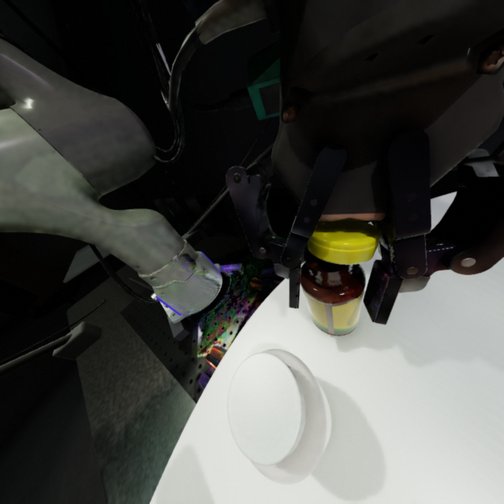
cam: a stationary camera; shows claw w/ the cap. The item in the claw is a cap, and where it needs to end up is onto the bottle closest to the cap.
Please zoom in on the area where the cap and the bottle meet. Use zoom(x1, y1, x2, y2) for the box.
zoom(250, 170, 390, 310)
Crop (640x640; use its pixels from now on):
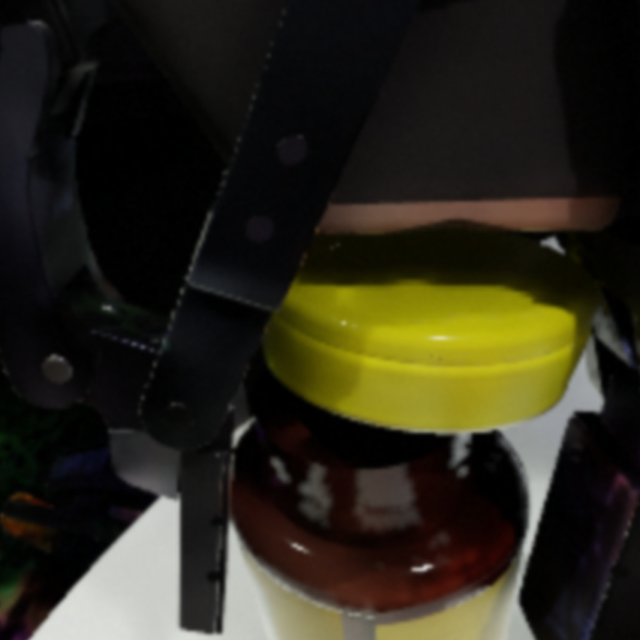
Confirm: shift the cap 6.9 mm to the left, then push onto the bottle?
Not yet. Tilt the cap's tail end 9.7° to the left and 14.4° nearer to the camera, pivoting on its bottom. Then make that move, and slide it straight on.
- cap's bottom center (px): (402,354)
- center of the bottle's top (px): (354,390)
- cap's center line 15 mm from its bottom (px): (420,262)
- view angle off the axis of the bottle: 42.8°
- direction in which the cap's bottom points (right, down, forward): [0.14, 0.84, 0.52]
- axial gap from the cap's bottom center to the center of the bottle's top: 8.1 mm
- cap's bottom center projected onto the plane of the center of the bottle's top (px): (403,390)
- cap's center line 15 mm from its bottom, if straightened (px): (401,277)
